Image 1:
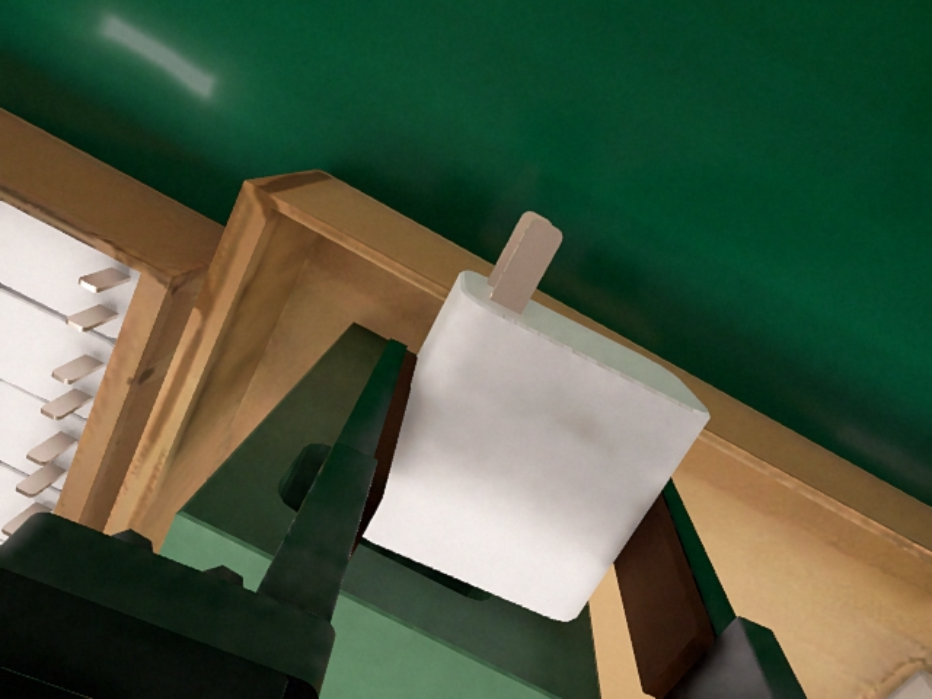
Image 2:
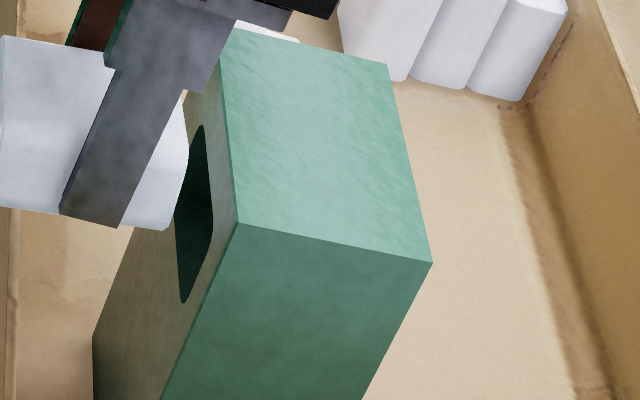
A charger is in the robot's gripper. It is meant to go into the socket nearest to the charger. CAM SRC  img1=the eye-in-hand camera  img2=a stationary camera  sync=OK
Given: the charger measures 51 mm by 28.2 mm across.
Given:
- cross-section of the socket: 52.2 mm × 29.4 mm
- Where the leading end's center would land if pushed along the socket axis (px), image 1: [443, 572]

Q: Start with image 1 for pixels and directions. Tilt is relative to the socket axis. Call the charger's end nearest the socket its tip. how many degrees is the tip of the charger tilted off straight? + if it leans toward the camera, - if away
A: +3°
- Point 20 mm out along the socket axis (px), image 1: [435, 446]
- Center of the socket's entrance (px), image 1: [395, 516]
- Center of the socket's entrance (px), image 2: [192, 212]
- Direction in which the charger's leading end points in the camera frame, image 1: [-0.46, 0.85, 0.26]
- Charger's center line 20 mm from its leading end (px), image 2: [100, 134]
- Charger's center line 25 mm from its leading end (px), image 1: [520, 443]
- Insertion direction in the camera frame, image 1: [-0.46, 0.83, 0.31]
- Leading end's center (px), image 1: [462, 541]
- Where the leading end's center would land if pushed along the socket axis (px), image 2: [200, 153]

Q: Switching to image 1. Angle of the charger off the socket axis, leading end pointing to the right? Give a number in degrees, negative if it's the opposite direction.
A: 1
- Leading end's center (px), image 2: [170, 146]

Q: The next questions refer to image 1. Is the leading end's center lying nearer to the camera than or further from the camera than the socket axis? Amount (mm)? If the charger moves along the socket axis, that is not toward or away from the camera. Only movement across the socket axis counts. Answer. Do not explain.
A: 8.1 mm nearer

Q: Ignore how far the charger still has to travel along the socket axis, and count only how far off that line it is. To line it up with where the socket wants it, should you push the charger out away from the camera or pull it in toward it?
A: Push out

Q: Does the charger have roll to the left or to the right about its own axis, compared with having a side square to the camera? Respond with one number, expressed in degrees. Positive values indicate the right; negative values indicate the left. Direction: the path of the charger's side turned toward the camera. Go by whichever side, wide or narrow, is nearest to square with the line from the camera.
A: 17

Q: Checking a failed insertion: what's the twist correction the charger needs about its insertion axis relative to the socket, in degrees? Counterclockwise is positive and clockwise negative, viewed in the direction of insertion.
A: -5°

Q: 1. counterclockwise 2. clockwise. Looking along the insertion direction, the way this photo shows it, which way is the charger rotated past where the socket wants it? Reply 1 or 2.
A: 1

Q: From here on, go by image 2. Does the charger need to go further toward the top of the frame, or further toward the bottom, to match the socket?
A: Further toward the bottom

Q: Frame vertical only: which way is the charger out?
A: Toward the top
